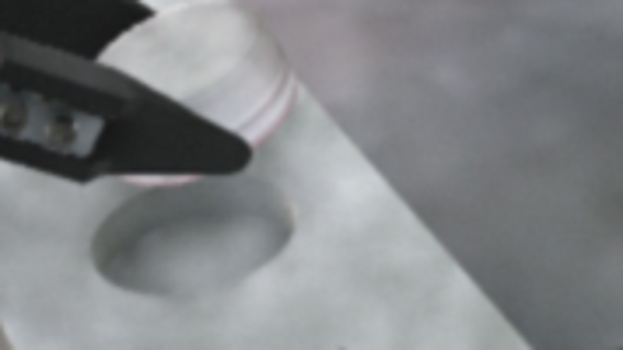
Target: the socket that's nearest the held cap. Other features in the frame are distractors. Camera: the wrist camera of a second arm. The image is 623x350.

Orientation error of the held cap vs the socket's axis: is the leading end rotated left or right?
right
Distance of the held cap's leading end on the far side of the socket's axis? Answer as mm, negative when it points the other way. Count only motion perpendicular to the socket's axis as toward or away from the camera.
10
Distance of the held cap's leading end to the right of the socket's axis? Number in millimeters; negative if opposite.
6
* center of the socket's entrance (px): (194, 232)
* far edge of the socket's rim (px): (185, 177)
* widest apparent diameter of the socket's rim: 210 px
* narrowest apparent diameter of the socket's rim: 115 px
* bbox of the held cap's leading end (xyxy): [108, 59, 297, 187]
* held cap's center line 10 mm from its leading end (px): (186, 85)
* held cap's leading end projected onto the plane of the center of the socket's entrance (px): (217, 201)
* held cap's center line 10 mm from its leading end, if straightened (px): (197, 82)
